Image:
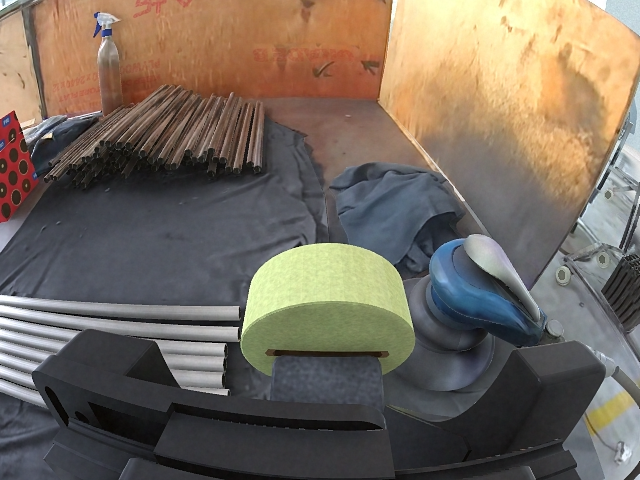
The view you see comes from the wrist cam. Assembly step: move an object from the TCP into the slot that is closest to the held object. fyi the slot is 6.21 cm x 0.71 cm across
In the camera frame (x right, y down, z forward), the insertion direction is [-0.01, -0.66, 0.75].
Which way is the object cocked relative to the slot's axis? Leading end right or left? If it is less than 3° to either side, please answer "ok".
ok
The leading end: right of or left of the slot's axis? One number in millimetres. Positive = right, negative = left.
-0.7
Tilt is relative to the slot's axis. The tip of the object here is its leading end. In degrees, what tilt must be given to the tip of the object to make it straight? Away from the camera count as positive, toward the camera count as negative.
+7°
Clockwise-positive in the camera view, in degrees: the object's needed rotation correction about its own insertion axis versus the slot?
3°
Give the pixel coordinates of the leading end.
(327, 355)
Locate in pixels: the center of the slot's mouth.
(328, 354)
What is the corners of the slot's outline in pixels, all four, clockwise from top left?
(272, 349), (384, 351), (381, 357), (273, 355)
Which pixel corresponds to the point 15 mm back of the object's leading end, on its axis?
(327, 380)
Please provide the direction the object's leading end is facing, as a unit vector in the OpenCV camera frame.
[0.00, -0.74, 0.67]
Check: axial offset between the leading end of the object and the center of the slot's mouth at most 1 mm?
yes
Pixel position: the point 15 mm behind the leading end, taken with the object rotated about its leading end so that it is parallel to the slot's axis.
(327, 379)
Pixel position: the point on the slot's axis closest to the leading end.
(328, 355)
